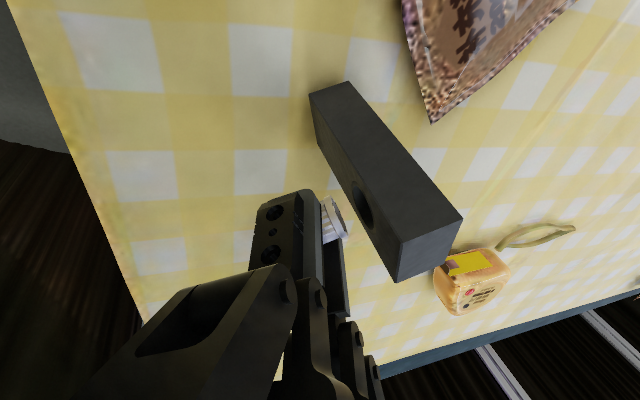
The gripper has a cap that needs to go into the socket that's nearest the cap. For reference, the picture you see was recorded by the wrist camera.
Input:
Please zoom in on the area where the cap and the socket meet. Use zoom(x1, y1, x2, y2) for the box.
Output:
zoom(300, 160, 400, 260)
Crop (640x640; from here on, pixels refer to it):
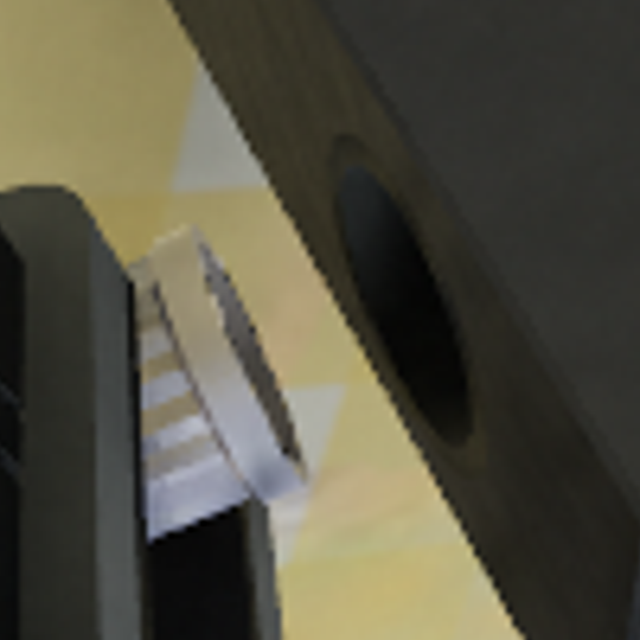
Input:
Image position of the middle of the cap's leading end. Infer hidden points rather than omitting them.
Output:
[251, 353]
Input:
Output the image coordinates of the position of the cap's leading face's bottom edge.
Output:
[309, 485]
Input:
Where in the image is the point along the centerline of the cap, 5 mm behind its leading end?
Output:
[175, 387]
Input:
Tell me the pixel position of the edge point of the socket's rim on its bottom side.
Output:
[459, 448]
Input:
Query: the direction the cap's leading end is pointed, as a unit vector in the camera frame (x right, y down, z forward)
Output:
[0.90, -0.41, -0.14]
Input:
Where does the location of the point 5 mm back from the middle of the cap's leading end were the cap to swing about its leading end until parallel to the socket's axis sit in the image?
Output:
[173, 383]
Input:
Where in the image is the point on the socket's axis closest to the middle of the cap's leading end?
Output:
[259, 361]
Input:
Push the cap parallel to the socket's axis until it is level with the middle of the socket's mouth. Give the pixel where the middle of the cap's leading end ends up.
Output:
[393, 299]
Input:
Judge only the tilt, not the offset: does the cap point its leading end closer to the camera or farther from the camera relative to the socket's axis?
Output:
closer
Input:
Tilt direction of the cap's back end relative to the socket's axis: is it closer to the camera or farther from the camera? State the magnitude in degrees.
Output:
farther, 15°
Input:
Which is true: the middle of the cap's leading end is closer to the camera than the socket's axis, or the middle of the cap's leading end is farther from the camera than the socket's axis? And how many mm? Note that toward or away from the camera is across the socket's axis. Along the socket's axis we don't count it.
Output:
farther, 1.8 mm
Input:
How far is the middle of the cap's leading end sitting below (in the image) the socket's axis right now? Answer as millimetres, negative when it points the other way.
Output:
-0.6
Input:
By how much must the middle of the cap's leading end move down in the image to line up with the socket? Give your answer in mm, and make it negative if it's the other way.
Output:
0.6
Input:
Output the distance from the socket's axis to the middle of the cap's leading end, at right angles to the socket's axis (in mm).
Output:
1.9 mm
